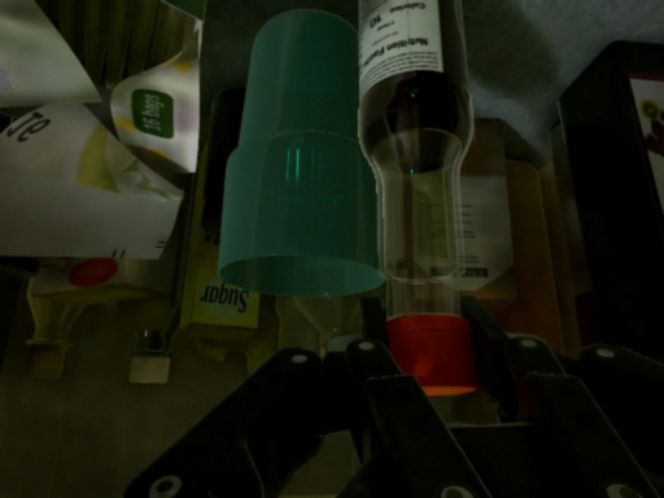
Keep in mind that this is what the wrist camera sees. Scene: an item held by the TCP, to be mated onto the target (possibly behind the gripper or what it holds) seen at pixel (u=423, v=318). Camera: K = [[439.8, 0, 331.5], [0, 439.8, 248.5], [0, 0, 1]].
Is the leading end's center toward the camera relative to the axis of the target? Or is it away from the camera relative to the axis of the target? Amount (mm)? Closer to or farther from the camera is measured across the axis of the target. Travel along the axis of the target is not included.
Hard to tell from this view: somewhere between 5.0 mm toward and 8.0 mm away. A closer look or another angle would help.
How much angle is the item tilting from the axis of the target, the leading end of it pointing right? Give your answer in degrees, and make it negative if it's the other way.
-2.8
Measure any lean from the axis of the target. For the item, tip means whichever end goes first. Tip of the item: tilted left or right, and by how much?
Left by 2.8°
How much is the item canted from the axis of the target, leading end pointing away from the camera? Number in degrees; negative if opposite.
5.4
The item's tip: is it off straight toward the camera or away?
Away, by 5.4°.
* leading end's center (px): (422, 325)
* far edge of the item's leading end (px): (423, 335)
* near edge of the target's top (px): (423, 312)
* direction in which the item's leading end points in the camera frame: [-0.01, -0.92, 0.40]
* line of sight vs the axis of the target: 81.1°
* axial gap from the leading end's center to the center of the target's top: 2.4 mm
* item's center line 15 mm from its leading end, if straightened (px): (424, 369)
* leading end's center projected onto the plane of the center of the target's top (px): (422, 318)
